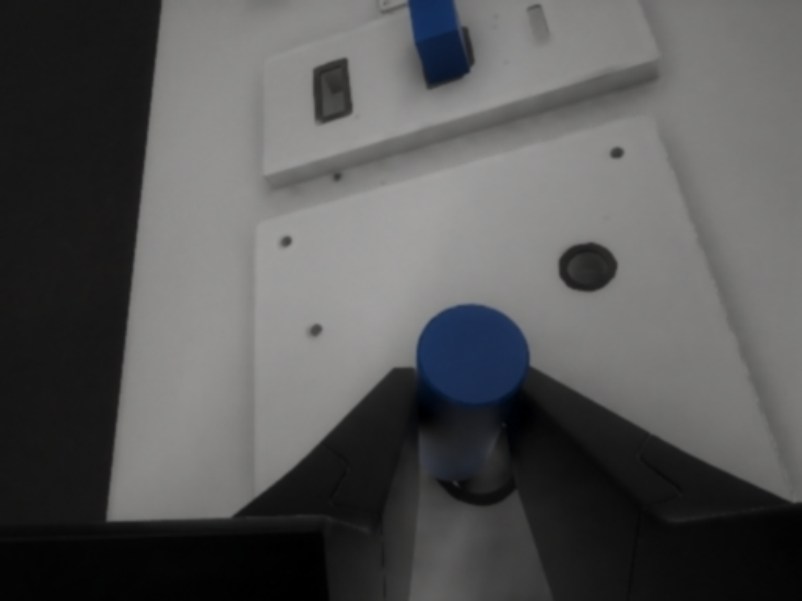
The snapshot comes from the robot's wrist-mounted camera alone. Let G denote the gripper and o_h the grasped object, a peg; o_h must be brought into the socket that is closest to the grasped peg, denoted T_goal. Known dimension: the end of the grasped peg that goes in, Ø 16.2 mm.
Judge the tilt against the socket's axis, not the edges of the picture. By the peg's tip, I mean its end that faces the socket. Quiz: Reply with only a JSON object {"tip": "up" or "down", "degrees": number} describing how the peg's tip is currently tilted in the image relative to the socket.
{"tip": "down", "degrees": 3}
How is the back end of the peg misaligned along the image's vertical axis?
Tilted up
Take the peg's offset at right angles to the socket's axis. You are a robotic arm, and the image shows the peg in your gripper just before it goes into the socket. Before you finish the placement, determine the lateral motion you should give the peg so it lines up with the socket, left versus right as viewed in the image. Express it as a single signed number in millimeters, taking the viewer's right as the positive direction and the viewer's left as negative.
+5 mm
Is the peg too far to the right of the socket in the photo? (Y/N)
N
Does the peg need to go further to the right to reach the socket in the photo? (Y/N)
Y
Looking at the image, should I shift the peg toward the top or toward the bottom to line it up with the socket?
Shift it toward the bottom of the image.
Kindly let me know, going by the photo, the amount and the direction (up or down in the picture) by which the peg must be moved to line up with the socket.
Down, 1 mm
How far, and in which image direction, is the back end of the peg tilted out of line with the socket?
17° to the right
